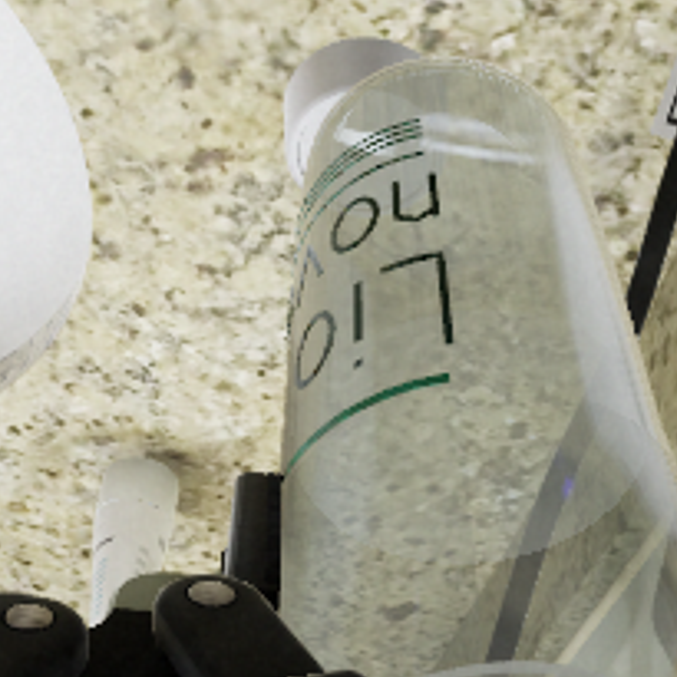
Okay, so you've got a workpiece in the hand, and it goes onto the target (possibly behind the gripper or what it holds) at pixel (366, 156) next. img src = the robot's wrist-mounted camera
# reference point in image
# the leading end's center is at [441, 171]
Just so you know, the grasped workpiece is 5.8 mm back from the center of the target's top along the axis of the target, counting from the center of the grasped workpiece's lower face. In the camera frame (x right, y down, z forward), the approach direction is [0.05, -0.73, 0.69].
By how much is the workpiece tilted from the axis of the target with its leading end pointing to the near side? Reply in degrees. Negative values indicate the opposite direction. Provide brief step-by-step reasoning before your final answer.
Leading end at [441, 171]
50 mm back along its center line: [459, 325]
If it were straight, that would be at [455, 332]
The difference has a component of 6.2 px to the near side
At about 4.37 px/mm, that's 6.2 / 4.37 = 1.4 mm
Its tail end leans asin(1.4 / 50) = 2° that way, so its leading end points to the far side
=> -2

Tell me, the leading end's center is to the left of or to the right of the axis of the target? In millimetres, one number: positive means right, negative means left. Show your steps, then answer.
Leading end at [441, 171], target at [366, 156]
Gap along the axis ≈ 5.8 mm
Pushed straight on, it lands at [439, 156]
Its miss has a component of 73.0 px right
Scale that way ≈ 4.79 px/mm
Offset = 73.0 / 4.79 = 15.2 mm
=> 15.2

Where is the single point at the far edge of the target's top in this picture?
[371, 219]

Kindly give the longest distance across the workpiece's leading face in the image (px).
264

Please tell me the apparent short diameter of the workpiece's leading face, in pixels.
222

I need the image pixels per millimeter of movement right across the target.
4.8

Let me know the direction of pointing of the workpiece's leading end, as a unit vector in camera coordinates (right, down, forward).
[0.04, -0.71, 0.71]

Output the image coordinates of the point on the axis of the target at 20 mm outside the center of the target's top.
[367, 210]
